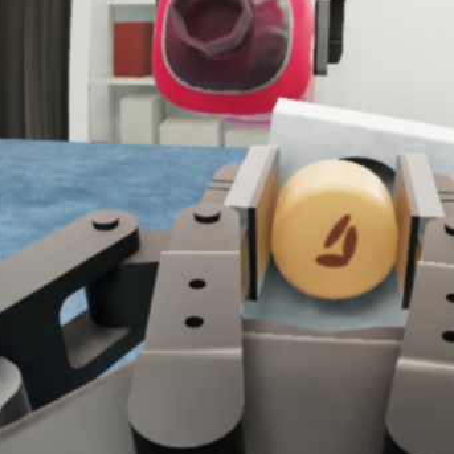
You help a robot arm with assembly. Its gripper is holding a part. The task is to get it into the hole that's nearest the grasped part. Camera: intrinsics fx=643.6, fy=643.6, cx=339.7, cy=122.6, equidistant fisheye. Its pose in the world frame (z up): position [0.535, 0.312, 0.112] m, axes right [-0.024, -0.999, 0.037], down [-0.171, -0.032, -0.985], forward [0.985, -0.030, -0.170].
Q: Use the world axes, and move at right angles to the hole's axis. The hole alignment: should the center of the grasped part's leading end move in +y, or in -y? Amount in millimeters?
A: -y, 5.6 mm
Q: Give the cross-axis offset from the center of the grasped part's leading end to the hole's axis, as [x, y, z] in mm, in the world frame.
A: [0.0, -5.6, -1.7]
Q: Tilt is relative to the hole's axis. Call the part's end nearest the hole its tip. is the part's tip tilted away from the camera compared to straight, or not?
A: no
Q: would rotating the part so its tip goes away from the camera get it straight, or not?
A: yes
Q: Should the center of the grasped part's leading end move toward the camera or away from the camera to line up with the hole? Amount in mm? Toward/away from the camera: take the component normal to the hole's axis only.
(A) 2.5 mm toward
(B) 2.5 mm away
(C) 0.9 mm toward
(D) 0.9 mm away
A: B
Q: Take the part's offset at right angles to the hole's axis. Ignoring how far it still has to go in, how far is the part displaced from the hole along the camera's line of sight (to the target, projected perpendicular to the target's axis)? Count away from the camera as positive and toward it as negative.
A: -2.5 mm
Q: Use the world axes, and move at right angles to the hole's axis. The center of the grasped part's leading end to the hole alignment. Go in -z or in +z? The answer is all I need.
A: -z
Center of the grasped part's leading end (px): (334, 215)
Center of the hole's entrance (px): (354, 214)
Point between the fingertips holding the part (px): (336, 196)
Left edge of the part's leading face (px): (275, 220)
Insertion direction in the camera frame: [-0.02, -0.17, 0.99]
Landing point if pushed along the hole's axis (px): (333, 208)
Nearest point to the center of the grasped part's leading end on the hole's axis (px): (356, 222)
